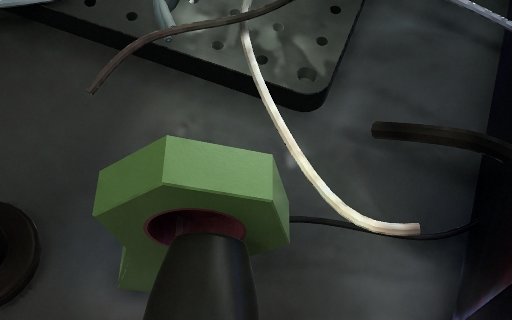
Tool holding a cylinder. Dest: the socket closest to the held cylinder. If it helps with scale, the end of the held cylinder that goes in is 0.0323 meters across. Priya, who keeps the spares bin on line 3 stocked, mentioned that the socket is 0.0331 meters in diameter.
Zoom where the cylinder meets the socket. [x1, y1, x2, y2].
[50, 110, 260, 320]
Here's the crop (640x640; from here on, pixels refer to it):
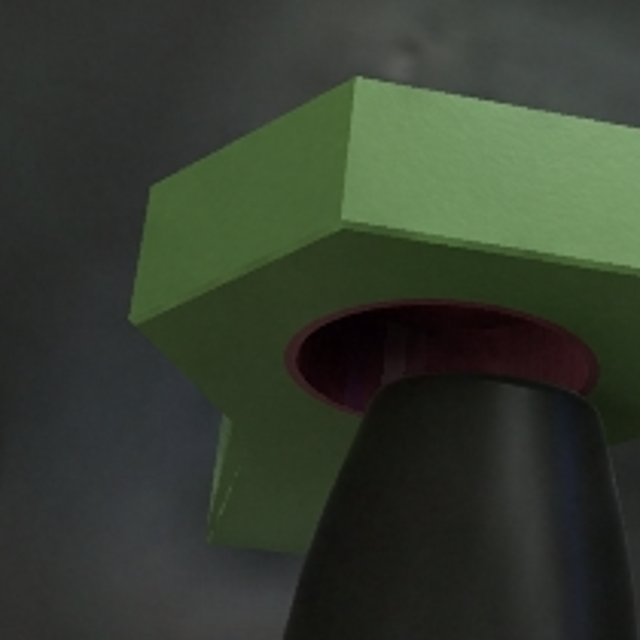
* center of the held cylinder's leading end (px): [487, 397]
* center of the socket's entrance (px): [442, 369]
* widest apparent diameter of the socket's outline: 291 px
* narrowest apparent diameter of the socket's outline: 120 px
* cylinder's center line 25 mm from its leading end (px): [464, 630]
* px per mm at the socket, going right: 9.0
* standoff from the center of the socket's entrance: 4.0 mm
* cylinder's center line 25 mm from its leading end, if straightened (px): [475, 622]
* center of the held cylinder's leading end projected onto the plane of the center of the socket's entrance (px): [489, 364]
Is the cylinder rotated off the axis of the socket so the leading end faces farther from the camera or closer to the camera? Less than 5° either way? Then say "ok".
closer
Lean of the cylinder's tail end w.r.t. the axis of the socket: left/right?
left
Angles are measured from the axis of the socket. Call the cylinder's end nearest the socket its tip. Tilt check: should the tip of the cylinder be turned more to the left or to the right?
left
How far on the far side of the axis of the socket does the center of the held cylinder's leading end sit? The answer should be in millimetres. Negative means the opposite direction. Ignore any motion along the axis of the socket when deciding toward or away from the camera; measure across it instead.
-2.2
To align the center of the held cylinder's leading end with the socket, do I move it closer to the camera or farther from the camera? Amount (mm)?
farther, 2.2 mm
